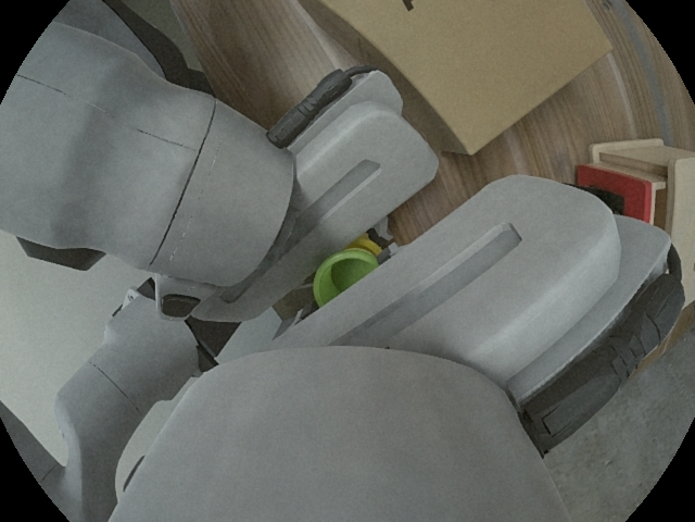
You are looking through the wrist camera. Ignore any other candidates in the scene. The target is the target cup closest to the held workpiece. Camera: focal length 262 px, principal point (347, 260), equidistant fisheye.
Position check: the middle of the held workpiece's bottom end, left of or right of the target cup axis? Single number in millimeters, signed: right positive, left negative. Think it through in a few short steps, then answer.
Leading end at (355, 273), target cup at (353, 269)
Gap along the axis ≈ 9.5 mm
Pushed straight in, it lands at (356, 267)
Its miss has a component of 2.6 px right
Scale that way ≈ 1.26 px/mm
Offset = 2.6 / 1.26 = 2.1 mm
So: 2.1
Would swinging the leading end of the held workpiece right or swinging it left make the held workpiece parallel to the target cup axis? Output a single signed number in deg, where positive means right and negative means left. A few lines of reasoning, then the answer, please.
Leading end at (355, 273)
20 mm back along its center line: (354, 281)
If it were straight, that would be at (352, 286)
The difference has a component of 0.5 px right
At about 1.45 px/mm, that's 0.5 / 1.45 = 0.3 mm
Its rear end leans asin(0.3 / 20) = 1° that way, so its leading end points left
So: 1
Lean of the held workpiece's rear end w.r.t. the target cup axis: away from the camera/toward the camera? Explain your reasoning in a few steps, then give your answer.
If it were straight, the held workpiece would be seen about 28° from end-on
It's seen about 17° from end-on
Its rear end leans 28 - 17 = 11° toward the camera, so its leading end points away from the camera
So: Toward
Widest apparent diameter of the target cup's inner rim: 56 px
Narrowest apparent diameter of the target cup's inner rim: 49 px
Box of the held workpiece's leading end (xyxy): [329, 247, 381, 297]
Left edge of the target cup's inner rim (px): (326, 262)
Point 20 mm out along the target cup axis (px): (350, 282)
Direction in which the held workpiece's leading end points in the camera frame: [0.08, -0.25, 0.97]
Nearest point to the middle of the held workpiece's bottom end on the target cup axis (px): (352, 275)
